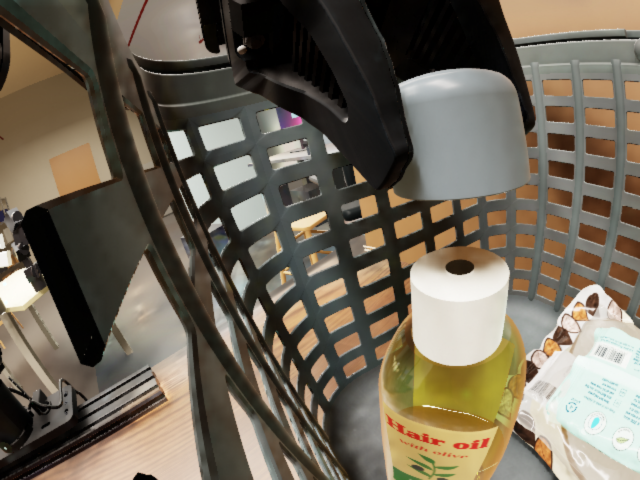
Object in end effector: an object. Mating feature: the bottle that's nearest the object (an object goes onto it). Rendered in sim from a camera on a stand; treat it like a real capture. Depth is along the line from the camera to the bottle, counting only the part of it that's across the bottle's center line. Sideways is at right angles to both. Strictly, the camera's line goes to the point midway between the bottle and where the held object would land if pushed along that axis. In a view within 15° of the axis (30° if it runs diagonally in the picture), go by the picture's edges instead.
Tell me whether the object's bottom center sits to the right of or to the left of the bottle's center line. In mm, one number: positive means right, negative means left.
1.2
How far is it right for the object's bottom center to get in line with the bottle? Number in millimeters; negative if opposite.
-1.2
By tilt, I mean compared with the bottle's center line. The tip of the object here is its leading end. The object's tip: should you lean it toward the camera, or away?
away
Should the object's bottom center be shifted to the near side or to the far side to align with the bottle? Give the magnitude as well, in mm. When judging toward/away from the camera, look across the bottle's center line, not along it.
1.2 mm to the near side
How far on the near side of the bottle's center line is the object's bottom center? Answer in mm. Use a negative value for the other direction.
-1.2
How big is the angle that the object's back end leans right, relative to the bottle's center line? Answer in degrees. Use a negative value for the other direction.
-3
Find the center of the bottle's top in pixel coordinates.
(460, 266)
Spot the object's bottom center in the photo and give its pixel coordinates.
(461, 181)
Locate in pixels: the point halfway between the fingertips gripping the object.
(467, 150)
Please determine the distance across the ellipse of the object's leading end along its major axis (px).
137
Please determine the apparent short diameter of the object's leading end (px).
30
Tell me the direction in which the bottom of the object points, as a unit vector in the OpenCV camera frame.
[0.24, 0.92, 0.31]
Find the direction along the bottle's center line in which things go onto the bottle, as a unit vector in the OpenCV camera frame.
[0.22, 0.90, 0.38]
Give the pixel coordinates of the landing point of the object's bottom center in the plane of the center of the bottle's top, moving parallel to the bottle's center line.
(464, 264)
